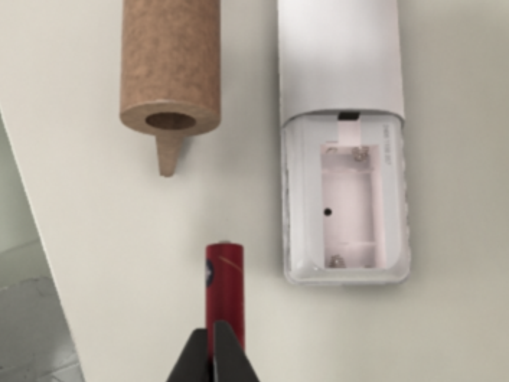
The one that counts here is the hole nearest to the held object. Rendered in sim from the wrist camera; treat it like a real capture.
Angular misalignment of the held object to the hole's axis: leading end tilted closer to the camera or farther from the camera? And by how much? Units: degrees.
1° farther
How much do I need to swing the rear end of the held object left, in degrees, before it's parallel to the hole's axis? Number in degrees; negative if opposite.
0
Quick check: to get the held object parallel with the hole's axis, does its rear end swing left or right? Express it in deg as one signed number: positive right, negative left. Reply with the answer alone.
0
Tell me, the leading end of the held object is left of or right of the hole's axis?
right
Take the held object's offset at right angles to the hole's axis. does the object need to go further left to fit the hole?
yes
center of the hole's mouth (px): (171, 121)
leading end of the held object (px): (224, 241)
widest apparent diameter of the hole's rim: 51 px
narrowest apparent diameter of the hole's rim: 18 px
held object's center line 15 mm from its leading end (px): (224, 299)
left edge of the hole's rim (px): (144, 121)
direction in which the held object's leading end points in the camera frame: [-0.01, -0.98, 0.18]
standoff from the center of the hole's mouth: 32.6 mm
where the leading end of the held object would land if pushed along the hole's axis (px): (223, 121)
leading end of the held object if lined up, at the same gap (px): (169, 241)
